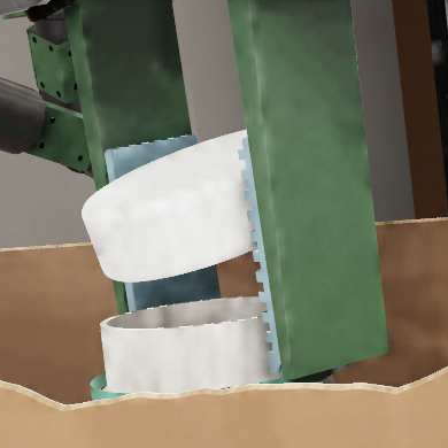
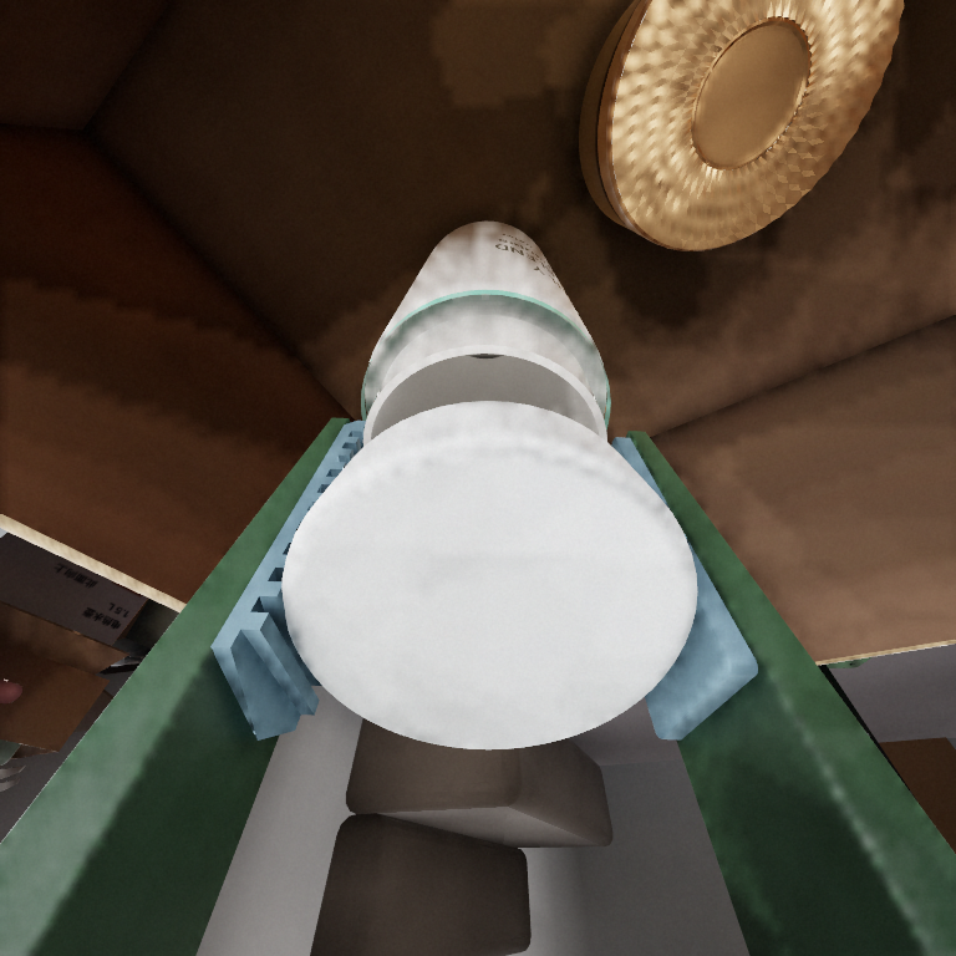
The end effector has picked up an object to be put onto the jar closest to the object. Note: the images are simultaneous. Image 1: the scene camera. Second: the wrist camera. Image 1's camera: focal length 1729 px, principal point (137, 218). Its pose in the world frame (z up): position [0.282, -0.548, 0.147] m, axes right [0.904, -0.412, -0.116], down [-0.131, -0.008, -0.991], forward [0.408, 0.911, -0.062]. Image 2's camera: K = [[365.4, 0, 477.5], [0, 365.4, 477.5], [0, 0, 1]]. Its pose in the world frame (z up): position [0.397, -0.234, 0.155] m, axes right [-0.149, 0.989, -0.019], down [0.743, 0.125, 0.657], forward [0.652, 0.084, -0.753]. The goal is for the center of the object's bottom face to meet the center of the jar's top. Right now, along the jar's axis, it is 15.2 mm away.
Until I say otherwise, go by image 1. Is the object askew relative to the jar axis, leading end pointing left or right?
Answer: right

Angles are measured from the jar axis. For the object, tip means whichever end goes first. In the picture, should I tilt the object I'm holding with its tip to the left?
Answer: Yes

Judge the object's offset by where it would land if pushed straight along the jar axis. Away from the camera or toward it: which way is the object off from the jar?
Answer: away

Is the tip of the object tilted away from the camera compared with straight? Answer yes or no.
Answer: yes

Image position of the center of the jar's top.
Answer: (202, 312)

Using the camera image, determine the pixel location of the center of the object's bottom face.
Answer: (218, 234)

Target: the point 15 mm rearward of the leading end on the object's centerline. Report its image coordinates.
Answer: (194, 168)

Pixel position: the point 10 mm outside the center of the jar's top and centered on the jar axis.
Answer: (197, 264)

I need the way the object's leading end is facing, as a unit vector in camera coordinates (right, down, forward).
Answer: [0.34, 0.92, 0.20]

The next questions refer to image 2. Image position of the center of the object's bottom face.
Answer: (486, 555)

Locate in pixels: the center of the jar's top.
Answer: (484, 463)

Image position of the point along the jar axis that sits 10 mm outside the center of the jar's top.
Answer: (483, 502)

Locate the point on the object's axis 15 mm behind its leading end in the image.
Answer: (488, 630)

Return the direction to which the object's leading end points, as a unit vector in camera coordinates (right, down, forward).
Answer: [0.01, -0.43, 0.90]

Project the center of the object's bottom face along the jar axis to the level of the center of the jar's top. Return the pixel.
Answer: (486, 490)

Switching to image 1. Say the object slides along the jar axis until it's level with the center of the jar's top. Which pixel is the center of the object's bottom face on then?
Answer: (226, 307)
